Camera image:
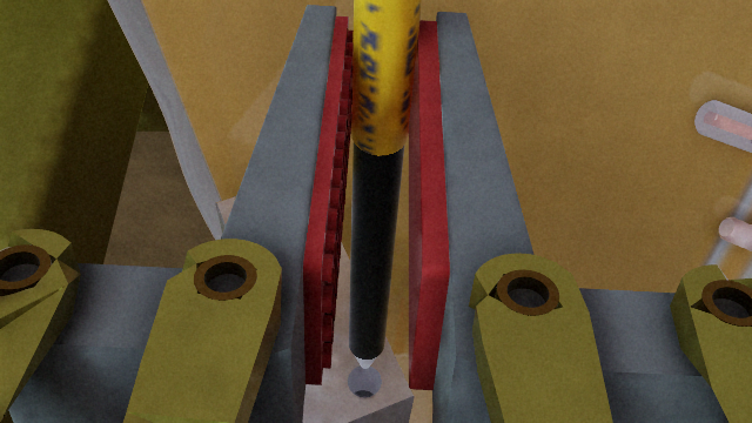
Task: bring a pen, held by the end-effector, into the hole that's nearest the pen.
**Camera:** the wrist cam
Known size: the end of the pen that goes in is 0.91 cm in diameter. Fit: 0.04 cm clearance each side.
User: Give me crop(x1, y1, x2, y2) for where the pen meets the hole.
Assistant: crop(270, 253, 440, 423)
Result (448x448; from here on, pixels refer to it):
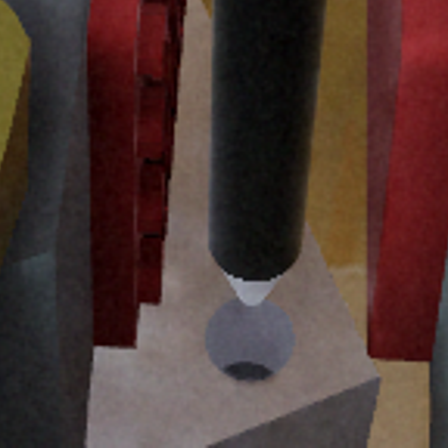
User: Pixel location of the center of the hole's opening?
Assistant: (249, 338)
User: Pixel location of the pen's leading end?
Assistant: (251, 299)
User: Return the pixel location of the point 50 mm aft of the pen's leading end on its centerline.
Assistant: (267, 40)
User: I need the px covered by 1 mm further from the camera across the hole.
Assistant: 8.6
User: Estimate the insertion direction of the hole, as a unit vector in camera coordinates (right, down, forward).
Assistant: [-0.04, 0.53, 0.84]
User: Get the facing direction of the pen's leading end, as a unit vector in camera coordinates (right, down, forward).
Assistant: [-0.04, 0.58, 0.81]
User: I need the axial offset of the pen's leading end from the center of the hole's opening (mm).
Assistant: 20.6 mm
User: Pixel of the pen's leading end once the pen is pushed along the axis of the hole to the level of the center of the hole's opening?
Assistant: (246, 370)
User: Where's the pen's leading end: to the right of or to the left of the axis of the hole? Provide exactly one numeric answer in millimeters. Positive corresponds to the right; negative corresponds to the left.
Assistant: -0.1
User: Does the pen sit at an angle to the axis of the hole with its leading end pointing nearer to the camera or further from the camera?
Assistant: nearer
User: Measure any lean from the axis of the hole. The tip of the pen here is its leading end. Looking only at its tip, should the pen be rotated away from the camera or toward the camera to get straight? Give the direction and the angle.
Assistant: Away from the camera, 3°
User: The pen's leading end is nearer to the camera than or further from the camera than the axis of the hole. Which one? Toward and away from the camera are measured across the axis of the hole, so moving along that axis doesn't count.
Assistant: nearer
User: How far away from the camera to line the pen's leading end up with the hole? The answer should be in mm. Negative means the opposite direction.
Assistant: +3.7
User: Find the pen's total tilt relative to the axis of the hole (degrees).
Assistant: 3°
